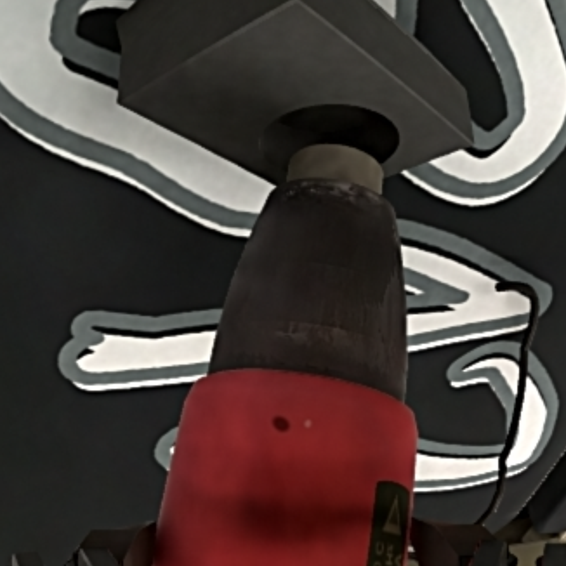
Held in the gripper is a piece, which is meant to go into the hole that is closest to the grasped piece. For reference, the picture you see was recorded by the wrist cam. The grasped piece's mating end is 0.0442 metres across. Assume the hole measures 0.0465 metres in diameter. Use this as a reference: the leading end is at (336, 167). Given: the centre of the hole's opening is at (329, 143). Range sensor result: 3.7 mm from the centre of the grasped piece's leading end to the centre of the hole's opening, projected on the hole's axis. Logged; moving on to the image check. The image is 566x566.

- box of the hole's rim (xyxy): [258, 103, 399, 177]
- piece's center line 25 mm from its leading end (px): (327, 233)
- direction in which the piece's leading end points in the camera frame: [0.16, -0.95, 0.27]
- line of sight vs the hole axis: 59°
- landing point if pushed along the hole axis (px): (335, 158)

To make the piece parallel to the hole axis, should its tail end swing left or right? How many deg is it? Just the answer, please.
10° right

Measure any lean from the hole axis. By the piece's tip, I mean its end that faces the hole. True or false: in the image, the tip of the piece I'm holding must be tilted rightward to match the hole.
False

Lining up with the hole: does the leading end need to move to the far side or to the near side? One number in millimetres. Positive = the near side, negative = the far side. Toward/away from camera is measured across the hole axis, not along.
10.2

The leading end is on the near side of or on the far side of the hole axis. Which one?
far side

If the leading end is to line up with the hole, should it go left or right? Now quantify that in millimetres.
1.8 mm left

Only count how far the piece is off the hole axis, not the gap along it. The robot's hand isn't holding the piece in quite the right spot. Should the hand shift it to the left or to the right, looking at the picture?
It should shift it to the left.
